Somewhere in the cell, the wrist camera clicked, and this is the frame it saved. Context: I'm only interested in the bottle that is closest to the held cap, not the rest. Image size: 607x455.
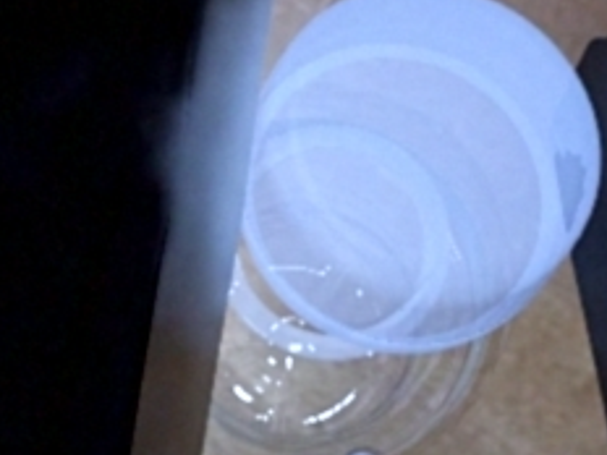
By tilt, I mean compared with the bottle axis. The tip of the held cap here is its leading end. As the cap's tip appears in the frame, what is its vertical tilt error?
Tip tilted down
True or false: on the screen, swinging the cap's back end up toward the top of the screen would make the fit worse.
True
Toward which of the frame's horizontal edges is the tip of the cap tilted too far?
Toward the bottom edge
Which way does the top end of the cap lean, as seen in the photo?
Right
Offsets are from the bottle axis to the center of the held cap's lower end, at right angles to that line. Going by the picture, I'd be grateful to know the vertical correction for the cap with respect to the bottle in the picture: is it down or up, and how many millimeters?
Up, 2.3 mm
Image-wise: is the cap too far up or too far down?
Too far down
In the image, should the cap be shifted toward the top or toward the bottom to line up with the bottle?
Toward the top
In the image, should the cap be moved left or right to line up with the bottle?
Left
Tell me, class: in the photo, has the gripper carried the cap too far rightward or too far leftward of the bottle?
It has carried it too far rightward.
